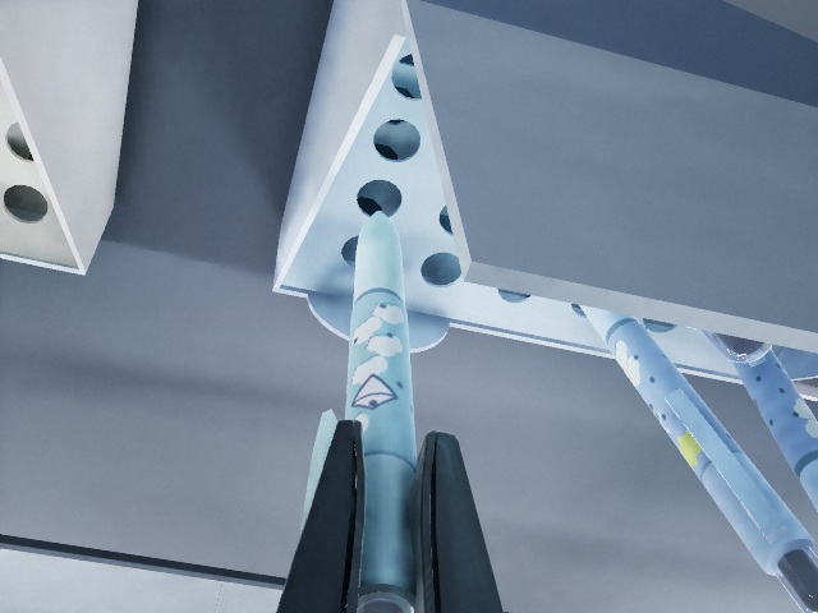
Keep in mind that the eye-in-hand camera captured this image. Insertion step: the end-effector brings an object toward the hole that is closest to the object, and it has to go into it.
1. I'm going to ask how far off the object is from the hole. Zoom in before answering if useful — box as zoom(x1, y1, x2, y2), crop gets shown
zoom(280, 100, 470, 290)
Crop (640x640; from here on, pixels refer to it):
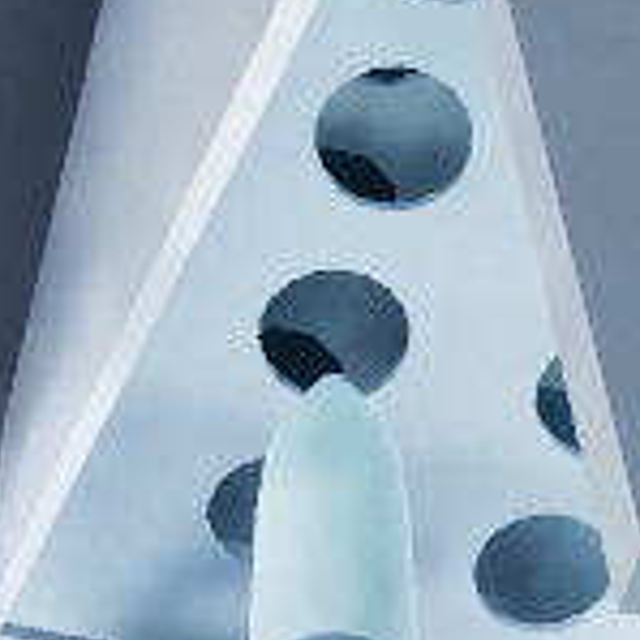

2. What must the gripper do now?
Swing the object's tail end 9° further from the camera, pivoting on its leading end. Shift the object 2.0 mm further from the camera. Then guide it straight in.

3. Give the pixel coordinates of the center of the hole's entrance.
(334, 336)

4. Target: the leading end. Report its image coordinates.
(332, 388)

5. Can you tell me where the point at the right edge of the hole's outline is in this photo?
(411, 336)

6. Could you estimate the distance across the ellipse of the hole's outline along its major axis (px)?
154 px

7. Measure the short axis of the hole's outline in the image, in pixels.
132 px

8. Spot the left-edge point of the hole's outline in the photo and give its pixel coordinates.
(257, 335)

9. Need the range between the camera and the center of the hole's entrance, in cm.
23.7 cm

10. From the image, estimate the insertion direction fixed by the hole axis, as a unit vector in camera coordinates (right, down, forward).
[-0.02, -0.60, 0.80]

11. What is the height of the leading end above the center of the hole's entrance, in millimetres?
11.1 mm

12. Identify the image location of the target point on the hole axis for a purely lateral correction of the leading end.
(334, 412)

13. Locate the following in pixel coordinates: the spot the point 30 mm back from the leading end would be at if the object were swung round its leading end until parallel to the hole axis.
(332, 626)

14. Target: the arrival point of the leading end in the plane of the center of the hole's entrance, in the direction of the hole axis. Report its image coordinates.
(333, 312)
